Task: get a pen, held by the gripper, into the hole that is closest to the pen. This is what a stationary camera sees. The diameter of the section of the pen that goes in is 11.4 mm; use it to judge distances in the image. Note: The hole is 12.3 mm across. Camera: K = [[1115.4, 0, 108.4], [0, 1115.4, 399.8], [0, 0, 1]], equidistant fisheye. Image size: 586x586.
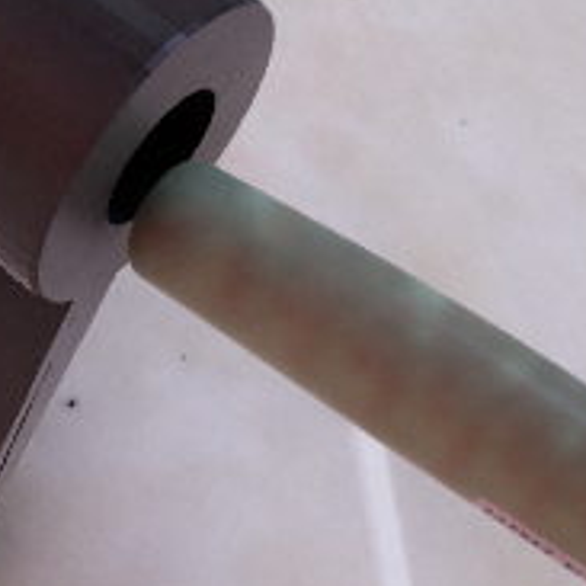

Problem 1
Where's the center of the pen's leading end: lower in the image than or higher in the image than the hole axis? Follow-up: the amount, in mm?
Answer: 3.3 mm lower
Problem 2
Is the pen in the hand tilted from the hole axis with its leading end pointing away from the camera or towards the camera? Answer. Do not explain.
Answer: Away
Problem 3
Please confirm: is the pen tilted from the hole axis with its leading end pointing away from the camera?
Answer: Yes
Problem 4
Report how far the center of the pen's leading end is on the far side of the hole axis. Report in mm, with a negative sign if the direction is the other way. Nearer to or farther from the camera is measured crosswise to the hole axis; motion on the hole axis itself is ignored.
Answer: +0.9
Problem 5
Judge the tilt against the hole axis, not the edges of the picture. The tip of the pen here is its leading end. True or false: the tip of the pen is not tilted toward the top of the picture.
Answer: True
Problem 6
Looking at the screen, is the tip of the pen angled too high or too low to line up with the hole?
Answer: Too low
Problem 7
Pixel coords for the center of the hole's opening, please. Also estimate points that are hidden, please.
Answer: [162, 158]
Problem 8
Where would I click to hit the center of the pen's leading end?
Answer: [156, 209]
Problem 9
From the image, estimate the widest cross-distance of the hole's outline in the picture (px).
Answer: 168
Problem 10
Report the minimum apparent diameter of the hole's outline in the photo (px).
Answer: 49
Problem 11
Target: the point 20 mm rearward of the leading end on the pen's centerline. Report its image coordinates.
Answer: [389, 353]
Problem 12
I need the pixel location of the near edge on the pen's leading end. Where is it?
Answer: [137, 196]
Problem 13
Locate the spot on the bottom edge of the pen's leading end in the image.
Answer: [122, 265]
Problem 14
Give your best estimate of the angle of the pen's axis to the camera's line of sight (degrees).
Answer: 71
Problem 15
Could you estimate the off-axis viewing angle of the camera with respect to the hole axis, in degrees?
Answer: 73
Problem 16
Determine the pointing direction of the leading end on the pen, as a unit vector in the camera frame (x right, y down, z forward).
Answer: [-0.80, -0.54, 0.27]
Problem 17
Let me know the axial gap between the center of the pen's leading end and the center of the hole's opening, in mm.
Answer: 1.7
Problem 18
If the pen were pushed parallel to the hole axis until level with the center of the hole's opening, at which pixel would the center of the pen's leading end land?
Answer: [138, 195]
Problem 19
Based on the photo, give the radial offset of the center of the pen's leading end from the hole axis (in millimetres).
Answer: 3.4
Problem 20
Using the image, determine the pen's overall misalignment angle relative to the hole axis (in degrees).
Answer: 7
